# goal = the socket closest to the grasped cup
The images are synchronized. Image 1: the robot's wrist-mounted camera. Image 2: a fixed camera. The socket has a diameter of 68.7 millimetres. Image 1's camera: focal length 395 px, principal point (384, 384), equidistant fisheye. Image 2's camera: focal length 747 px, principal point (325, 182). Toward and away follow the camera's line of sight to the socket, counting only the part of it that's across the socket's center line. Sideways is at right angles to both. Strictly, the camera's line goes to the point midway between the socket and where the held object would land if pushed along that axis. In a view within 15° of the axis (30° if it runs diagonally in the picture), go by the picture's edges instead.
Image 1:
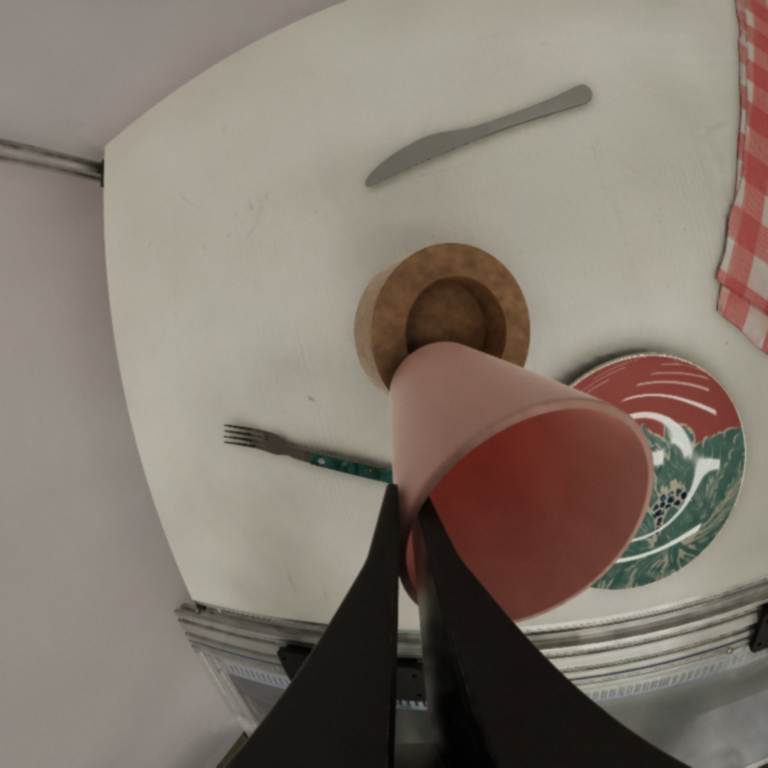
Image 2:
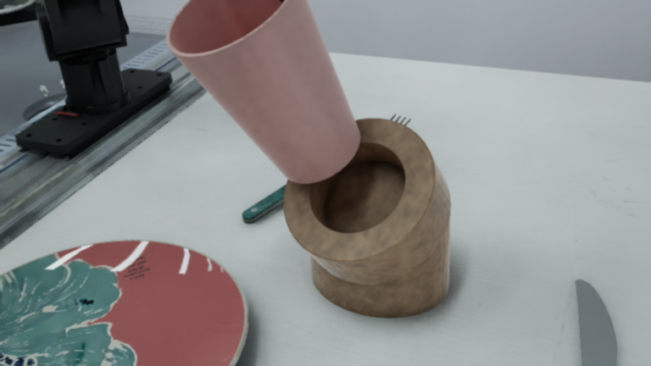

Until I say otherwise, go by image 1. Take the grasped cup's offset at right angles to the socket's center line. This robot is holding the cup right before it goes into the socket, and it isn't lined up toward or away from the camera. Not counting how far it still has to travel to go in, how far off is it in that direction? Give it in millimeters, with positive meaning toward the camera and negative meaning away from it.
+6.4 mm
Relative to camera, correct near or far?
Far
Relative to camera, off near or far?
Near
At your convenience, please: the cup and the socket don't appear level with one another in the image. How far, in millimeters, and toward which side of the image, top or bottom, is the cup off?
Toward the bottom, 36.2 mm
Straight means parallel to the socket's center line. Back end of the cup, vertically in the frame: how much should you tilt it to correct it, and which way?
11°, up
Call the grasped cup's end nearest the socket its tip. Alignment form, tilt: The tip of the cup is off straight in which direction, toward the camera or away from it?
The tip is off straight by 9° away from the camera.
